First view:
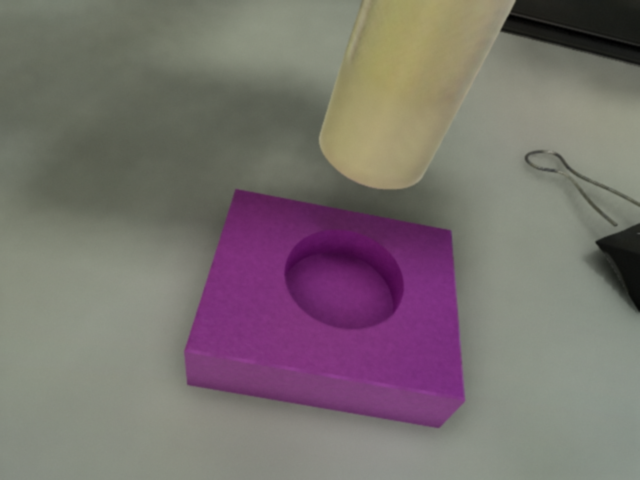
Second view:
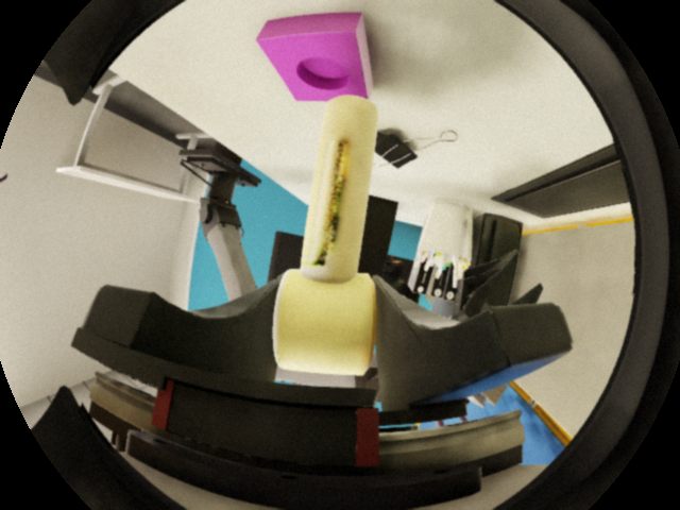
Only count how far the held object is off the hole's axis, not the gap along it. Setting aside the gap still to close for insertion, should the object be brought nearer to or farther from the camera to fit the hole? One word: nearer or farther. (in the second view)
farther
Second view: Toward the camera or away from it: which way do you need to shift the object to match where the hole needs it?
Away
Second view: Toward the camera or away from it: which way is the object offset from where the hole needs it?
Toward
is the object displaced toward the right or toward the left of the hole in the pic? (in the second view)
toward the right
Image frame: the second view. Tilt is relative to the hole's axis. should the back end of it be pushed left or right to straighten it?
left
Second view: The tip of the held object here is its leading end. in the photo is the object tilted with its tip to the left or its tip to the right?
left
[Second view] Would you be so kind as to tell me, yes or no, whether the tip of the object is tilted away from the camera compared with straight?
No
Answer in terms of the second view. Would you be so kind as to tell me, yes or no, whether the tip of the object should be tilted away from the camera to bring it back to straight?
Yes
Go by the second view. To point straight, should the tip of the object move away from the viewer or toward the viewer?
away
